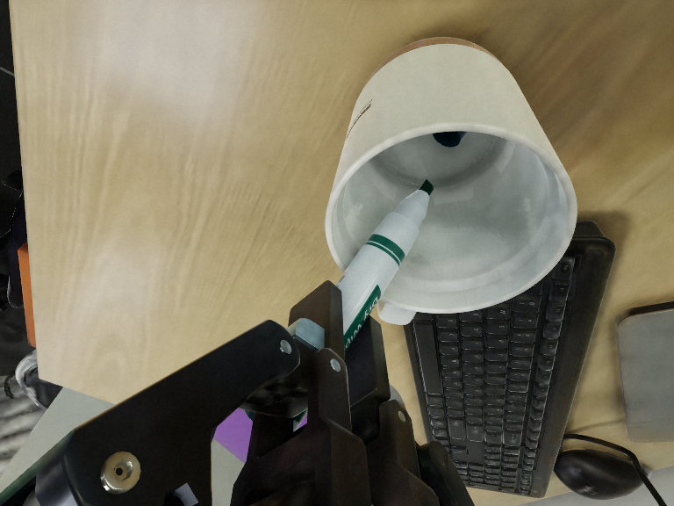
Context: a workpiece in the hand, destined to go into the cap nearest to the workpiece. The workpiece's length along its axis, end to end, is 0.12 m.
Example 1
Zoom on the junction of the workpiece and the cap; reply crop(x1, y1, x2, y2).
crop(340, 60, 490, 210)
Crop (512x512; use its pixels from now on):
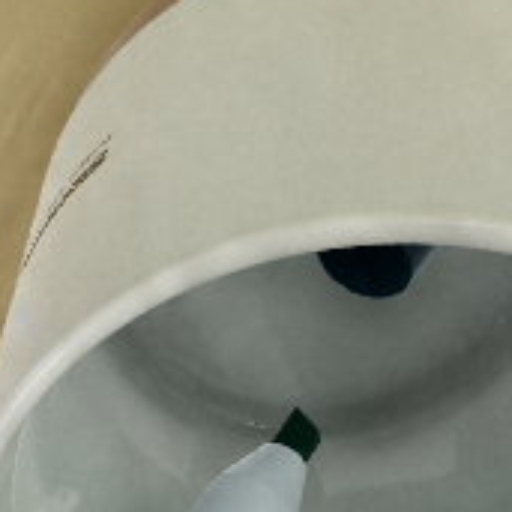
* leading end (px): (306, 414)
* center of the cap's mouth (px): (362, 259)
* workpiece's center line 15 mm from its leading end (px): (248, 500)
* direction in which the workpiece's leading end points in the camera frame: [0.56, -0.78, 0.28]
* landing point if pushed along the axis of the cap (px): (381, 299)
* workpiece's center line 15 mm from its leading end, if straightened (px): (251, 500)

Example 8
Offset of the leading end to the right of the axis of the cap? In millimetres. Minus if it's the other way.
5.0

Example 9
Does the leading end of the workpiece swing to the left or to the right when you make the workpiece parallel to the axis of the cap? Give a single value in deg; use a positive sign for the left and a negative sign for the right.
1

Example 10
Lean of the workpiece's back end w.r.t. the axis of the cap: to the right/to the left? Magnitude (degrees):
left, 1 deg

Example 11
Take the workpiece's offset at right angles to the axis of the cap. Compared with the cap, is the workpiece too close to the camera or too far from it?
Too far
